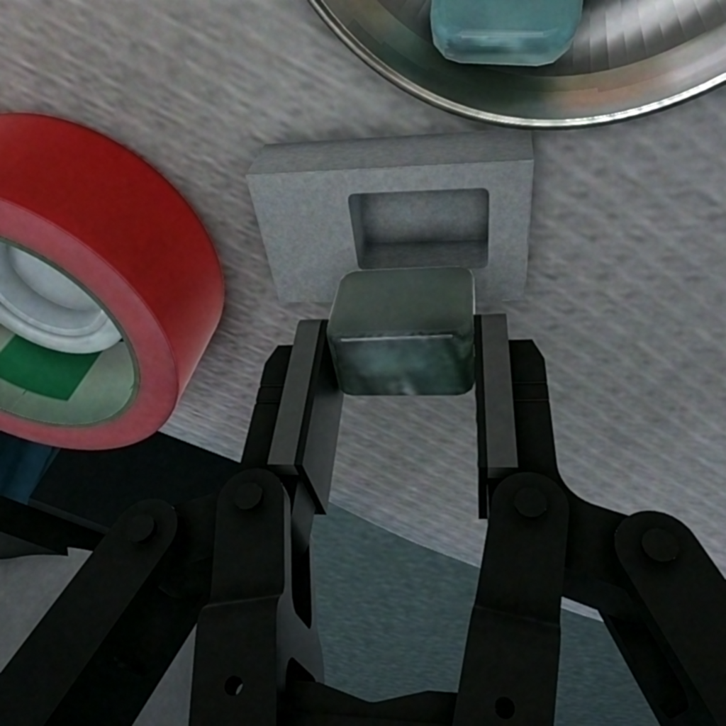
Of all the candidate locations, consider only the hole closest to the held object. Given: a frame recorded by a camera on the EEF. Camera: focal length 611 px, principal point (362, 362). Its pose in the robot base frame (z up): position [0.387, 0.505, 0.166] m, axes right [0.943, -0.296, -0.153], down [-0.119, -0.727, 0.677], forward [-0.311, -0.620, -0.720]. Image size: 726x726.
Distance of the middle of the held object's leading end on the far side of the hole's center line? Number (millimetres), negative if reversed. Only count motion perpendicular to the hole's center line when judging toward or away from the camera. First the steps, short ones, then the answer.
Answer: Leading end at (409, 297), hole at (419, 232)
Gap along the axis ≈ 26.6 mm
Pushed straight in, it lands at (419, 239)
Its miss has a component of 7.0 px away from the camera
Scale that way ≈ 3.22 px/mm
Offset = 7.0 / 3.22 = 2.2 mm
Final answer: 2.2
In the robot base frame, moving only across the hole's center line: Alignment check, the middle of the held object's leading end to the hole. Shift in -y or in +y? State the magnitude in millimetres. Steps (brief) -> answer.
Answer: Move right ≈ -0.3 mm, along [0.93, -0.37, 0.00]
Move away from the camera ≈ -2.2 mm, along [-0.37, -0.93, 0.00]
y: -0.3 × -0.37 + -2.2 × -0.93 = 2.2 mm
Final answer: +y, 2.2 mm
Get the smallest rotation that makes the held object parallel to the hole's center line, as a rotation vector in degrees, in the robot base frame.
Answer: [0, -1, 0]
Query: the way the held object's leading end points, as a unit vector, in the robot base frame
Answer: [-0.01, 0.00, -1.00]
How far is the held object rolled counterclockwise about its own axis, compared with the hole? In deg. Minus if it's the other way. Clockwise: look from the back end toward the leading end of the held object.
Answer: 1
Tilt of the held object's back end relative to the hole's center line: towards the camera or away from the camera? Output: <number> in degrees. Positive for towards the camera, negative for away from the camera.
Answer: 0
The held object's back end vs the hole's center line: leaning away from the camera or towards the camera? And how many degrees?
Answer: 0°
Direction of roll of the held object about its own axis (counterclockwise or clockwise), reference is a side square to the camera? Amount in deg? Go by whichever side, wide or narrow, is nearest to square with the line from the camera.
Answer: counterclockwise, 12°
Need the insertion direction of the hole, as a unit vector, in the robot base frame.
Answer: [0.00, 0.00, -1.00]
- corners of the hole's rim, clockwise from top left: (346, 193), (489, 187), (488, 268), (358, 270)
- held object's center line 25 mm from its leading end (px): (399, 367)
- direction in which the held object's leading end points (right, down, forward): [0.14, -0.67, 0.73]
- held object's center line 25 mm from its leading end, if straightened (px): (398, 368)
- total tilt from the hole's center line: 1°
